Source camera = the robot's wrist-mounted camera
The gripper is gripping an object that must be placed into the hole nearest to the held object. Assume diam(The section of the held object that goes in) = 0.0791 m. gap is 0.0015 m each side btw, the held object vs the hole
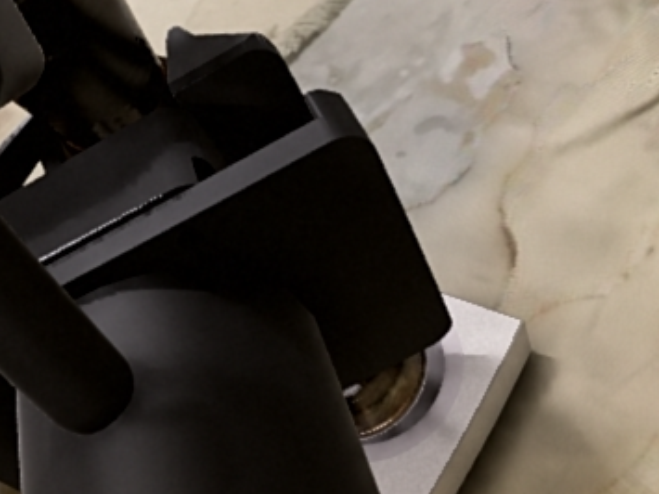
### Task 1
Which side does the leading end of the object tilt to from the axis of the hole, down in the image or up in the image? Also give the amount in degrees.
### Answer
up, 5 degrees

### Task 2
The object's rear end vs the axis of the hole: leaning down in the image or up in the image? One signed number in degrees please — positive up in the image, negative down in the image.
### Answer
-5

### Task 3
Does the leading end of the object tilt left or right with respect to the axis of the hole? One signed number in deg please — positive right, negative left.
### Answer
-1

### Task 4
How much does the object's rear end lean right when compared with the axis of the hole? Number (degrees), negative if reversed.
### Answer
1

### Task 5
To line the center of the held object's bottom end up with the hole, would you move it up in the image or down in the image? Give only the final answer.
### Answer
up

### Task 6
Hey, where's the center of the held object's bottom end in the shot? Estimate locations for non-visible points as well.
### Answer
(354, 369)

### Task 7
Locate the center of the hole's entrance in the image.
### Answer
(370, 372)

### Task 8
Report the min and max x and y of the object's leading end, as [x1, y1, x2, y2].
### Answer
[284, 300, 427, 441]

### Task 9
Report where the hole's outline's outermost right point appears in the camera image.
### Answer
(444, 352)

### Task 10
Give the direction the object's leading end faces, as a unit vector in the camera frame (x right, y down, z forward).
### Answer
[0.44, 0.56, 0.70]

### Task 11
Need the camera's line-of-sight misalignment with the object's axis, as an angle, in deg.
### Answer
25 degrees

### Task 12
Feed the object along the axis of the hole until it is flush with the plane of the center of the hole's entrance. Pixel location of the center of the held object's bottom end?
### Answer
(362, 378)

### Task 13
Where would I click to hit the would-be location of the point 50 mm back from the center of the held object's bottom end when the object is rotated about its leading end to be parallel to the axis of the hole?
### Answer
(321, 328)
